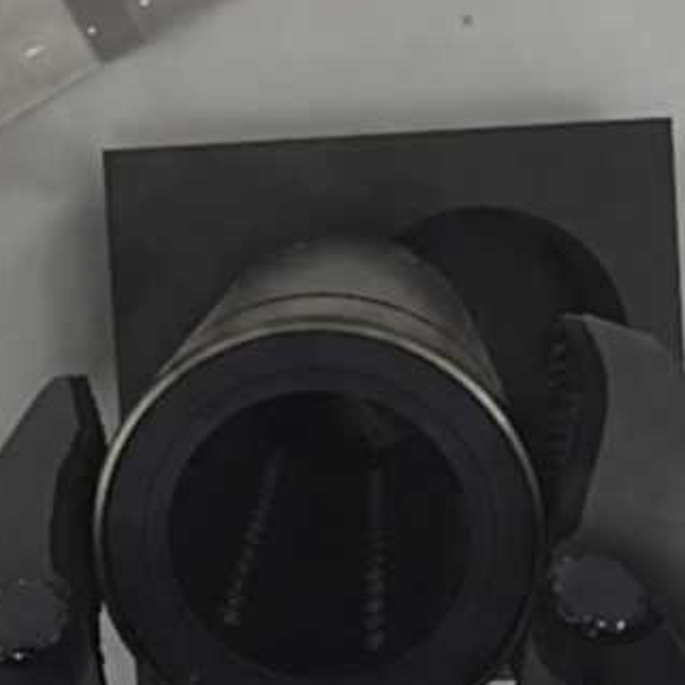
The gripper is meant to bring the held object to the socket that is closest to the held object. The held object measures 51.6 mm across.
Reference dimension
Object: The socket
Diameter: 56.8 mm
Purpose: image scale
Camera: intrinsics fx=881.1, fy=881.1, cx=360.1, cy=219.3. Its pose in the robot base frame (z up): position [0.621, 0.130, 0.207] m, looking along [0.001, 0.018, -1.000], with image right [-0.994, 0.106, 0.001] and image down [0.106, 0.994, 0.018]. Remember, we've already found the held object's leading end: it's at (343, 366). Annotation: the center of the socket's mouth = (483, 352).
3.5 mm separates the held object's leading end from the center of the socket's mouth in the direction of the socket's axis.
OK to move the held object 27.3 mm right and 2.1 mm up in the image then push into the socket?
Not yet. Tilt the held object's tail end 5.7° up in the image, pivoting on its leading end. Then make that move, and push it straight in.

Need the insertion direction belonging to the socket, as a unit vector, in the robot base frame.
[0.00, 0.00, -1.00]

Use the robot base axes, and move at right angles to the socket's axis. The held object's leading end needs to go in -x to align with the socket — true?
yes

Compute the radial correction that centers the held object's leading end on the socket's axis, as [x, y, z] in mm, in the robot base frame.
[-27.4, 0.8, 0.0]

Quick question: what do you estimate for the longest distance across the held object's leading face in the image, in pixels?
271 px

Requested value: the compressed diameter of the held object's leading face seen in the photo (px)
262 px

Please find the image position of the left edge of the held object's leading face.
(208, 365)

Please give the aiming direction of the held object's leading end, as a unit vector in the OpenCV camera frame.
[0.02, -0.12, 0.99]

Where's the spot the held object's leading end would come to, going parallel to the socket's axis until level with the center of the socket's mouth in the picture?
(343, 363)
